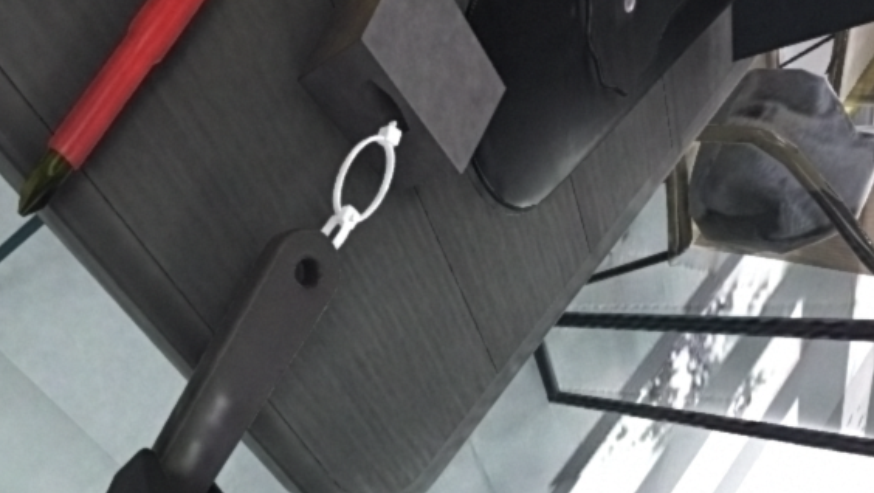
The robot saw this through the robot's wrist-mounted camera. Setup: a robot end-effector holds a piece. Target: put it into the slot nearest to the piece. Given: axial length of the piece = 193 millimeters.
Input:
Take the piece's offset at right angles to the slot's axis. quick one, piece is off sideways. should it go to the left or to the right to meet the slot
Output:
to the left
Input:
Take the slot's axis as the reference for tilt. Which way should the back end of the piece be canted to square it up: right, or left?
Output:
It should be canted right.
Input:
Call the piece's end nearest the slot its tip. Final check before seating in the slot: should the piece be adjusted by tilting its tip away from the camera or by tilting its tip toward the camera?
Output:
It should be adjusted by tilting its tip 5° away from the camera.
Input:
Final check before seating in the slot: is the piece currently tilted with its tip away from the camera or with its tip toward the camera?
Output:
It is tilted with its tip 5° toward the camera.
